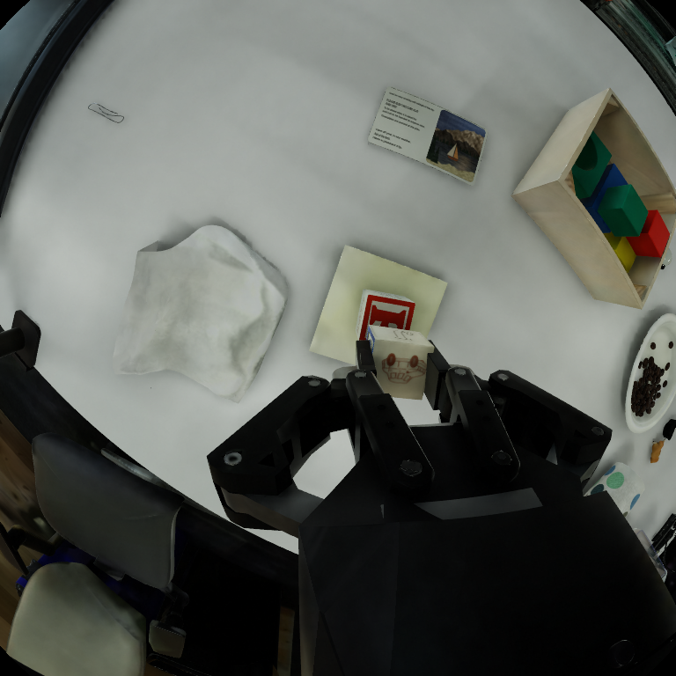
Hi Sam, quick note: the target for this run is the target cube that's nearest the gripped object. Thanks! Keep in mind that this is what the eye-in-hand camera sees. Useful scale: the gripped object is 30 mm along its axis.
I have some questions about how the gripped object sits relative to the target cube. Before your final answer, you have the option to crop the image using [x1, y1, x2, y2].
[310, 240, 480, 410]
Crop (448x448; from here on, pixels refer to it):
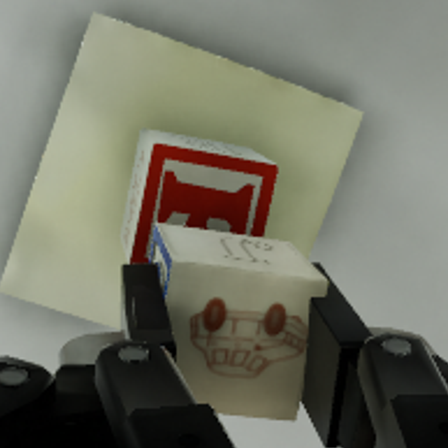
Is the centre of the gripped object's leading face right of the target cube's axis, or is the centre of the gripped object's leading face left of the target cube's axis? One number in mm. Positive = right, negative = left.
0.8
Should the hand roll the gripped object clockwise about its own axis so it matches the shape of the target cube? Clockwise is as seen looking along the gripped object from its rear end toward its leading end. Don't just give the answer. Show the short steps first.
Across its leading end, its midline runs from (144, 286) to (275, 303)
Matched to the target cube, that would run from (145, 284) to (275, 305)
So it's rolled about 2° counterclockwise
Answer: yes
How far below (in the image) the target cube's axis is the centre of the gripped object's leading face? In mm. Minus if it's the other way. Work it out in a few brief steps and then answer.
Leading end at (211, 295), target cube at (204, 217)
Gap along the axis ≈ 7.3 mm
Pushed straight on, it lands at (205, 286)
Its miss has a component of 69.2 px down in the image
Scale that way ≈ 4.31 px/mm
Offset = 69.2 / 4.31 = 16.1 mm
Answer: 16.1
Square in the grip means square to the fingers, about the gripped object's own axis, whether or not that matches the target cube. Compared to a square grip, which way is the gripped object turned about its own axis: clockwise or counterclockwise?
clockwise
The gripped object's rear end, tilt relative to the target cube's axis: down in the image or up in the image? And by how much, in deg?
down, 1 degree
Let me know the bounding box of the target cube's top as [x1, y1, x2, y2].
[127, 140, 280, 290]
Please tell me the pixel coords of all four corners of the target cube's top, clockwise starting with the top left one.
(152, 140), (280, 164), (252, 290), (127, 270)
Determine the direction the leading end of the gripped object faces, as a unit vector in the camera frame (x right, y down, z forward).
[-0.01, -0.25, 0.97]
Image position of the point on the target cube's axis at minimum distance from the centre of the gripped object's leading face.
(210, 223)
